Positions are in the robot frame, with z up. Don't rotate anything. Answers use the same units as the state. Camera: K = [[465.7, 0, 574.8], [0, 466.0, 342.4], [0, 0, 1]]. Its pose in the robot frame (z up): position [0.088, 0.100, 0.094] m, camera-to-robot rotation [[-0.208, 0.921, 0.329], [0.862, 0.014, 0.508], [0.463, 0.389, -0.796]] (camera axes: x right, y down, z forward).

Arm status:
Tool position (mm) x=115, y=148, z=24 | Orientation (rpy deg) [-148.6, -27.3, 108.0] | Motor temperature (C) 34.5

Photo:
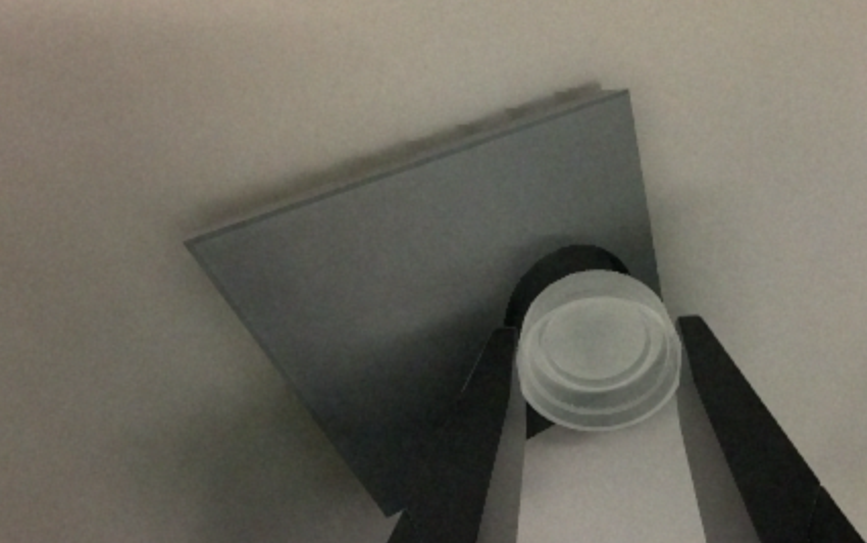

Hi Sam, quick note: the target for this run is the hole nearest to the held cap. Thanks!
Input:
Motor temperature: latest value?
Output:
34.5 C
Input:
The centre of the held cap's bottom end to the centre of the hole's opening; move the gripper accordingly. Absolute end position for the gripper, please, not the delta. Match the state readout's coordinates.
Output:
x=115, y=149, z=14
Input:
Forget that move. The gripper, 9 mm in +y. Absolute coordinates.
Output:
x=115, y=157, z=24
